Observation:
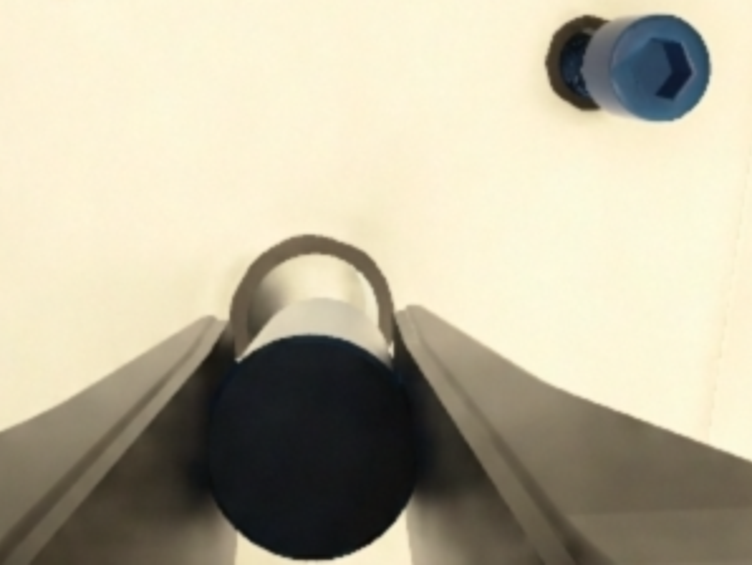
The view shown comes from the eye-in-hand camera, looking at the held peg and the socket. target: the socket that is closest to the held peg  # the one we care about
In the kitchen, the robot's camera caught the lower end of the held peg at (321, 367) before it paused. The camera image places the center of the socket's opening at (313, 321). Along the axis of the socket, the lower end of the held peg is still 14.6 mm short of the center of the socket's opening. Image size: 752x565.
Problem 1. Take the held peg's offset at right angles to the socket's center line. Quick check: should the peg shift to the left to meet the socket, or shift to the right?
It should shift to the right.
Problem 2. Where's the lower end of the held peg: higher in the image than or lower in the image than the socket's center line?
Lower
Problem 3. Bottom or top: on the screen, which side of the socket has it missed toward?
bottom
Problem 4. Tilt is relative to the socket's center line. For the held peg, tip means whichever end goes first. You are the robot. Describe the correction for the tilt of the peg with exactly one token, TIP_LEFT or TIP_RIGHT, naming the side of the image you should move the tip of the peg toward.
TIP_LEFT
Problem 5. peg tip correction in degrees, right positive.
-11.7
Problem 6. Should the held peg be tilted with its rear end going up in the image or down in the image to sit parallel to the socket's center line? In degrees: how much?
Down, 9.0°
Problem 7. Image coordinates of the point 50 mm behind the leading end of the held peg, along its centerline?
(310, 447)
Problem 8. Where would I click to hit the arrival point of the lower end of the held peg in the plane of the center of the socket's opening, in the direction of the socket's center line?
(299, 336)
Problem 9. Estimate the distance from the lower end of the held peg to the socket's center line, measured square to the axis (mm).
3 mm
